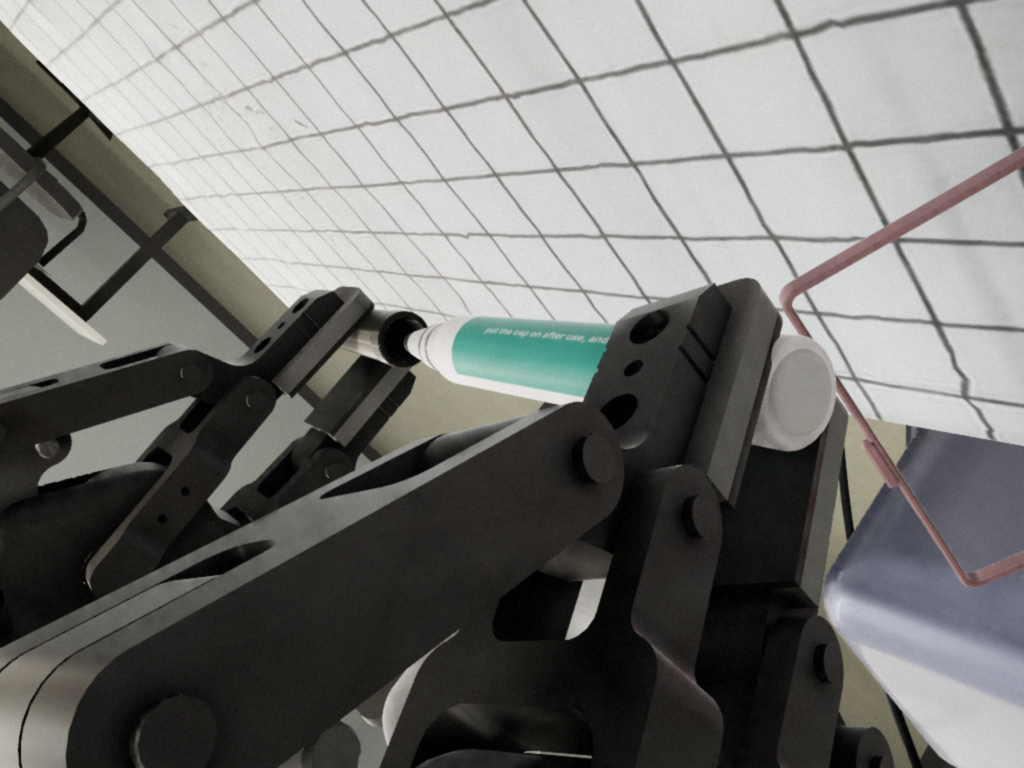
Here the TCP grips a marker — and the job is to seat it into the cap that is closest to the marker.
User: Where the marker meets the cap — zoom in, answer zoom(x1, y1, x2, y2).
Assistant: zoom(290, 240, 480, 430)
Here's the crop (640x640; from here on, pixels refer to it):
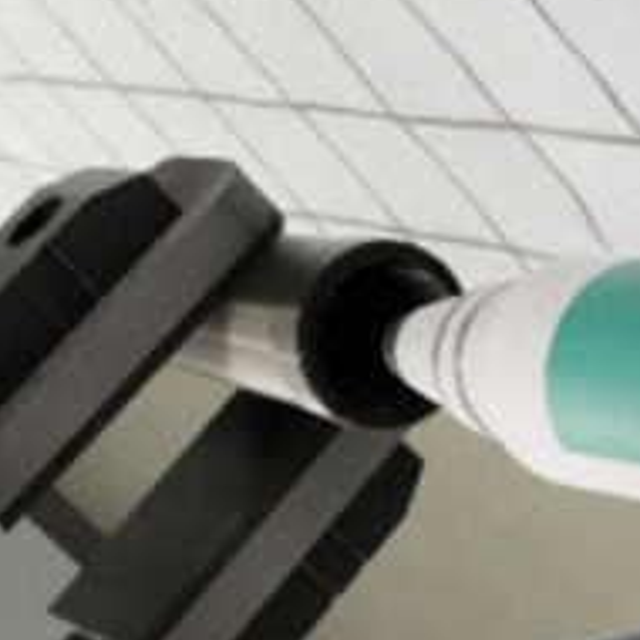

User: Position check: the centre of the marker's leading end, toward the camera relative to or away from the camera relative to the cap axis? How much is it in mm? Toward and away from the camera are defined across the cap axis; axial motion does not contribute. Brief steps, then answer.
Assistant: Leading end at (390, 343), cap at (389, 336)
Gap along the axis ≈ 16.9 mm
Pushed straight in, it lands at (302, 326)
Its miss has a component of 87.3 px toward the camera
Scale that way ≈ 11.07 px/mm
Offset = 87.3 / 11.07 = 7.9 mm
So: 7.9 mm toward

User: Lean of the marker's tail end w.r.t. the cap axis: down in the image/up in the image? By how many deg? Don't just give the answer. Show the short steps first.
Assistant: Leading end at (390, 343)
30 mm back along its center line: (574, 368)
If it were straight, that would be at (575, 380)
The difference has a component of 12.1 px up in the image
At about 14.42 px/mm, that's 12.1 / 14.42 = 0.8 mm
Its tail end leans asin(0.8 / 30) = 2° that way, so its leading end points down in the image
So: 2 degrees up
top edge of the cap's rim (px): (404, 260)
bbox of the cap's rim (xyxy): [318, 260, 457, 412]
